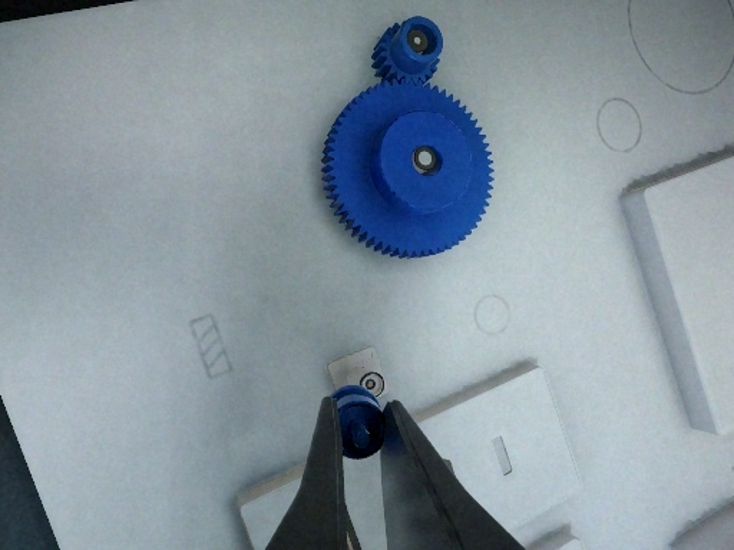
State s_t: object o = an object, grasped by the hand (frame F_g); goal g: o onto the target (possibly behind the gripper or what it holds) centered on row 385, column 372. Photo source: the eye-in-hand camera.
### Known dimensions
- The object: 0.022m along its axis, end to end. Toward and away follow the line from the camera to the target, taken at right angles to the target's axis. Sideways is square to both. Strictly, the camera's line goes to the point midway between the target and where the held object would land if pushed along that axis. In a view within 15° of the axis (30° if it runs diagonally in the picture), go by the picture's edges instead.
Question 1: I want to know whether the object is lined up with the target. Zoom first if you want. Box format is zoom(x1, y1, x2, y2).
zoom(230, 290, 420, 480)
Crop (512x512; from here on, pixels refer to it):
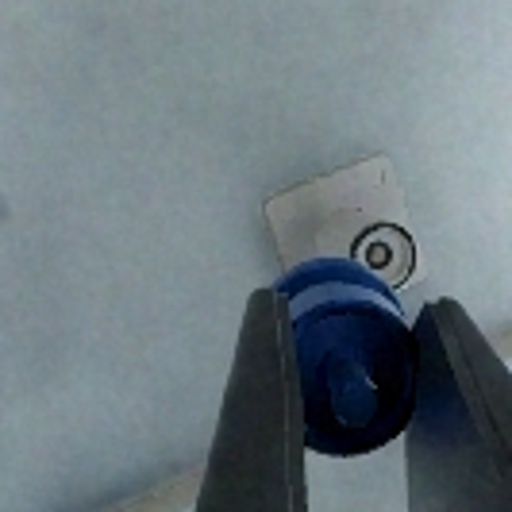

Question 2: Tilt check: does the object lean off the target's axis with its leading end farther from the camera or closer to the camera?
Farther

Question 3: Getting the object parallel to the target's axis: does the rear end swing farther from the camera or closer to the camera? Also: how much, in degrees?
7° farther
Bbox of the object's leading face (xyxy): [251, 255, 405, 410]

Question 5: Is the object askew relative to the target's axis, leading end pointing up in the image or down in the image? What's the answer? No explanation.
Up

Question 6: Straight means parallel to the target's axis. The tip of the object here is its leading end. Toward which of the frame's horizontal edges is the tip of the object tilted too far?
Toward the top edge
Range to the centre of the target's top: 17.2 cm

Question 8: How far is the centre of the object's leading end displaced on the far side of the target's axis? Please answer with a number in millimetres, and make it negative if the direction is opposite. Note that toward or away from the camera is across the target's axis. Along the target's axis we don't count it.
-12.0

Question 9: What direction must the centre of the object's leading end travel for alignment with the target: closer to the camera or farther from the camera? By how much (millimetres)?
12.0 mm farther
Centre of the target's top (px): [384, 257]
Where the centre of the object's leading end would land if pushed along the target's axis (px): [258, 280]
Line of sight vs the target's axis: 20°
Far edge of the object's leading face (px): [393, 371]
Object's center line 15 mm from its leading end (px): [346, 379]
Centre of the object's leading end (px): [328, 332]
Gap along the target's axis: 29.9 mm
